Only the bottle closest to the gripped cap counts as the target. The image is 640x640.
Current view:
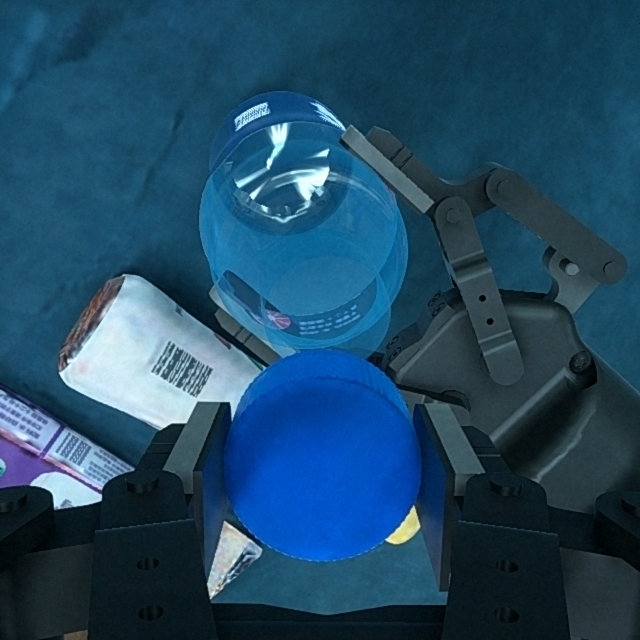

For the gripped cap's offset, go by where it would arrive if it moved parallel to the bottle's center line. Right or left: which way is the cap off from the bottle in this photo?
It's off to the left.
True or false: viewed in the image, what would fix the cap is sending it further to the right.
True
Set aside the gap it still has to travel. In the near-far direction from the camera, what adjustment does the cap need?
Move it nearer the camera.
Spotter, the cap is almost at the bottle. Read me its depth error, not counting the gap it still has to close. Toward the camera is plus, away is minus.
-12.2 mm
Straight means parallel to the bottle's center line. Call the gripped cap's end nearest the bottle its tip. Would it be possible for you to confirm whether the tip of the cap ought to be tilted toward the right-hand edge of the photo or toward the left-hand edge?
It ought to be tilted toward the left-hand edge.
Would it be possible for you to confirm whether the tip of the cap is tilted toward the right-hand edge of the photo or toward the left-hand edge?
It is tilted toward the right-hand edge.
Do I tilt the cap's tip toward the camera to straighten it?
Yes.
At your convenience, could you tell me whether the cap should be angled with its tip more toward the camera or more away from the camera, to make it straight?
Toward
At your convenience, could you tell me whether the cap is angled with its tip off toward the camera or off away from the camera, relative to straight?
Away
